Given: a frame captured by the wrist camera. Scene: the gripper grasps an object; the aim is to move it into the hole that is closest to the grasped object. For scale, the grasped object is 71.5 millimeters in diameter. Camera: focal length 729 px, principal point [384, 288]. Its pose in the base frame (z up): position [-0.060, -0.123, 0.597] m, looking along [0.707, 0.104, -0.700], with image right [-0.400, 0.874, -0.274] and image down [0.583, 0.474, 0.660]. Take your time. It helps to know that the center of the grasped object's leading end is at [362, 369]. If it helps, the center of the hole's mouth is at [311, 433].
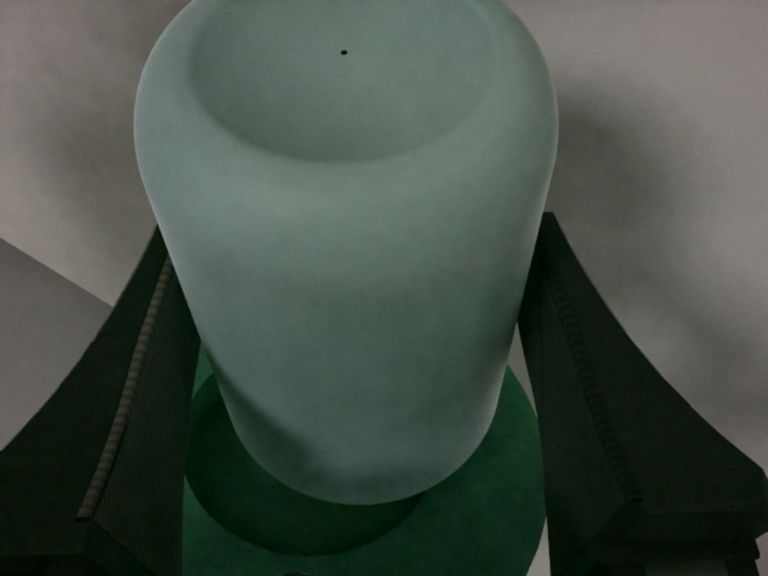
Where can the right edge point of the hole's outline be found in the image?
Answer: [436, 448]
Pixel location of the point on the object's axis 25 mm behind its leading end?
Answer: [359, 320]
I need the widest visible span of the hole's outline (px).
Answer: 256
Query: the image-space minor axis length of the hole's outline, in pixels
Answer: 218
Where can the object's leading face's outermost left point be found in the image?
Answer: [228, 359]
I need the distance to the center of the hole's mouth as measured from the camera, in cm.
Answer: 21.7 cm
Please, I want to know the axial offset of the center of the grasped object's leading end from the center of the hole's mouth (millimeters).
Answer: 30.6
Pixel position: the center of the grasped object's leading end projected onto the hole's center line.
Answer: [317, 367]
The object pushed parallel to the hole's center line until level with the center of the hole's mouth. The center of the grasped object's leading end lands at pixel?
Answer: [351, 434]
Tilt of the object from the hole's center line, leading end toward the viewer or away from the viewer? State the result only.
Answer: away
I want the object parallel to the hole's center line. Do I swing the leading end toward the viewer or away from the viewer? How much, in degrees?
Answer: 12° toward
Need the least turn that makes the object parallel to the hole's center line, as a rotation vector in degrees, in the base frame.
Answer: [4, -12, -4]
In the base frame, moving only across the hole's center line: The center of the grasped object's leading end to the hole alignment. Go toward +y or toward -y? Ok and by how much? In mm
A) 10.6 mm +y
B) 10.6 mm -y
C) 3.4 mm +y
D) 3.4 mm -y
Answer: B
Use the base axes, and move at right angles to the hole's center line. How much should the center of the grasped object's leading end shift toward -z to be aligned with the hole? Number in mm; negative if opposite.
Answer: -3.7
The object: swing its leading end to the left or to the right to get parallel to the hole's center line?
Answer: left
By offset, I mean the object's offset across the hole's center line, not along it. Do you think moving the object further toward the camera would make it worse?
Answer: No
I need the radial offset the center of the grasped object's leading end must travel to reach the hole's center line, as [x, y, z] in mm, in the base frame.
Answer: [3.3, -10.6, 3.7]
